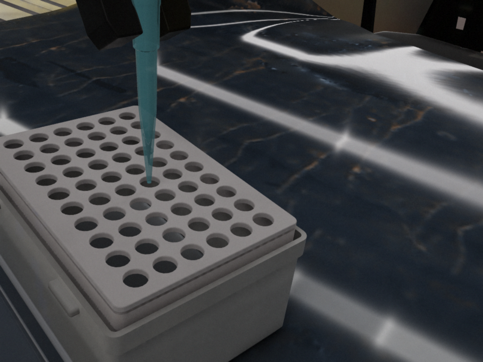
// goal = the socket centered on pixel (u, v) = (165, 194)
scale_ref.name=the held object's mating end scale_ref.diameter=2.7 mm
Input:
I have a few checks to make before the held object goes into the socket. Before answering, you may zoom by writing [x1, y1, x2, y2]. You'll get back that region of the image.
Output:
[110, 100, 220, 210]
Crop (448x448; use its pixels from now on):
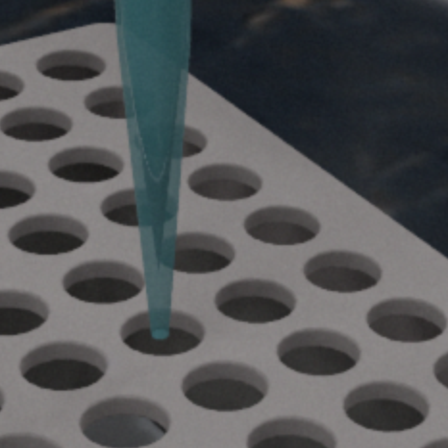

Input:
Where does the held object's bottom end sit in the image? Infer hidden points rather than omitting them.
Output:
[160, 334]

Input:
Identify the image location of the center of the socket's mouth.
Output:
[224, 385]

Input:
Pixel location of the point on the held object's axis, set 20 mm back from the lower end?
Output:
[156, 149]

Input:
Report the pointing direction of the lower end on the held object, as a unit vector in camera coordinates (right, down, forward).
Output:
[-0.09, 0.81, 0.58]

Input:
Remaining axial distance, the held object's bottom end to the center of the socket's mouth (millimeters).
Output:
2.5 mm

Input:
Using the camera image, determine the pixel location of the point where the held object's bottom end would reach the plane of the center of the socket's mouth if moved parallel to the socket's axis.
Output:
[159, 357]

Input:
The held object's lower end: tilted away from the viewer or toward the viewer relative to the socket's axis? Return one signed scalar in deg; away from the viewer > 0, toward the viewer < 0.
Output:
2

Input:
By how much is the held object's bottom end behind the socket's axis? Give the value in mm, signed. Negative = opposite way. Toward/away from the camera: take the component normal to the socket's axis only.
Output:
4.5

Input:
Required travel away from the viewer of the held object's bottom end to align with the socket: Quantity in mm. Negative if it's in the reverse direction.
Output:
-4.5

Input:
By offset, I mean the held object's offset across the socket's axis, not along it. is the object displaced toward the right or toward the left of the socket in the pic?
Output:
toward the left

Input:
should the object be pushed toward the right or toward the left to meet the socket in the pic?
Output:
toward the right

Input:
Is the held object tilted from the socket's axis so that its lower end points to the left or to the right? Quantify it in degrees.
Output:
1° right

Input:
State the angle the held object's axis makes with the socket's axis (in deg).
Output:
3
